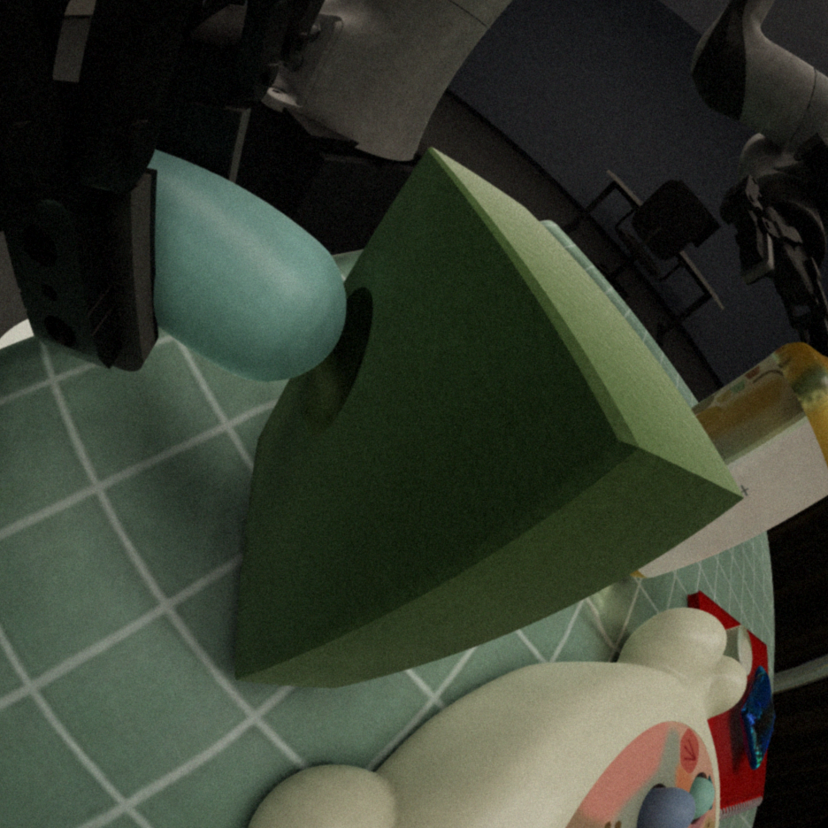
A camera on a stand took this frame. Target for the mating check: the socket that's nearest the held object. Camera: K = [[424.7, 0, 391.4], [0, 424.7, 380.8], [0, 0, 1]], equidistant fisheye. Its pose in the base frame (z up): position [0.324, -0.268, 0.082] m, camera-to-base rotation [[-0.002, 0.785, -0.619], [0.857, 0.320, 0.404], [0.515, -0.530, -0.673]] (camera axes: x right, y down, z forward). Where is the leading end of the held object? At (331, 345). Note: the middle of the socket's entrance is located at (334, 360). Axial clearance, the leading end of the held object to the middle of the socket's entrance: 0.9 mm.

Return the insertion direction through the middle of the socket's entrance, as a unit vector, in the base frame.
[0.00, 1.00, 0.00]
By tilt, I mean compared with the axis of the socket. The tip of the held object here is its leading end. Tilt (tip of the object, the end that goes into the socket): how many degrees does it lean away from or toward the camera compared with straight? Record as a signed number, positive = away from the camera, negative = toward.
3°
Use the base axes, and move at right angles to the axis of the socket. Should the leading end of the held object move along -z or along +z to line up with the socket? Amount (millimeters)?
+z, 0.7 mm
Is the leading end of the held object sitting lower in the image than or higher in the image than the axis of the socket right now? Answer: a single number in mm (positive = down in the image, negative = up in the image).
-2.5
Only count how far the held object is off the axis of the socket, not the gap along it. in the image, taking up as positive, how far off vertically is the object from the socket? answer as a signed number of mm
+2.5 mm
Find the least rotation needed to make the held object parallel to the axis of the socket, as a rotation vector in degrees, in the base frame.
[11, 0, 7]
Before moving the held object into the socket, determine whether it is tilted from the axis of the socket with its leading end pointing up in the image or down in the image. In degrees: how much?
down, 13°
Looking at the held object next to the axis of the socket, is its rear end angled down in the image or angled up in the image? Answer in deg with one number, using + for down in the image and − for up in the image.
-13
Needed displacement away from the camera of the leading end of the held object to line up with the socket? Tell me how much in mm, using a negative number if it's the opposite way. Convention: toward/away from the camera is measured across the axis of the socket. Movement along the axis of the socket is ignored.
-3.3
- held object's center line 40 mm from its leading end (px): (169, 234)
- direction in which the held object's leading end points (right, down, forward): [0.74, 0.51, 0.45]
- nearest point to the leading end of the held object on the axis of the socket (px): (331, 358)
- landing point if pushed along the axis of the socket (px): (335, 347)
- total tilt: 13°
